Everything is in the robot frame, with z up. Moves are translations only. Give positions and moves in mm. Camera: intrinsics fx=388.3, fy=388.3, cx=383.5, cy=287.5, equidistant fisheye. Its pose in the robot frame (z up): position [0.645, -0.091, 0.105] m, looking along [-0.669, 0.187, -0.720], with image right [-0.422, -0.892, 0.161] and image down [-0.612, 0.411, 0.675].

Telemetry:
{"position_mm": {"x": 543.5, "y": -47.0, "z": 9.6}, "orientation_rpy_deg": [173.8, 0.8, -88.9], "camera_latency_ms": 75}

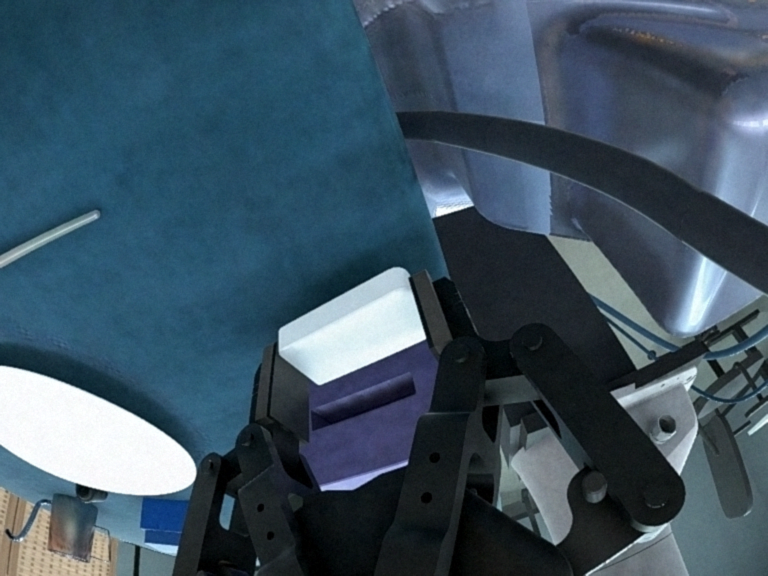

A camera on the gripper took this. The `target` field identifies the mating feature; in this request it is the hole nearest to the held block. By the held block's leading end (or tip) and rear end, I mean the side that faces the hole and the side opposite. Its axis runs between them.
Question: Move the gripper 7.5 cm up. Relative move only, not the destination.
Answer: {"x": 0.0, "y": 0.0, "z": 75.0}
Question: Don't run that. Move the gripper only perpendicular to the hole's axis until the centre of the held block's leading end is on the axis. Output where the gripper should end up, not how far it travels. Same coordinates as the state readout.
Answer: {"x": 543.5, "y": -23.3, "z": 11.4}
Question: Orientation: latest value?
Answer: [173.8, 0.8, -88.9]
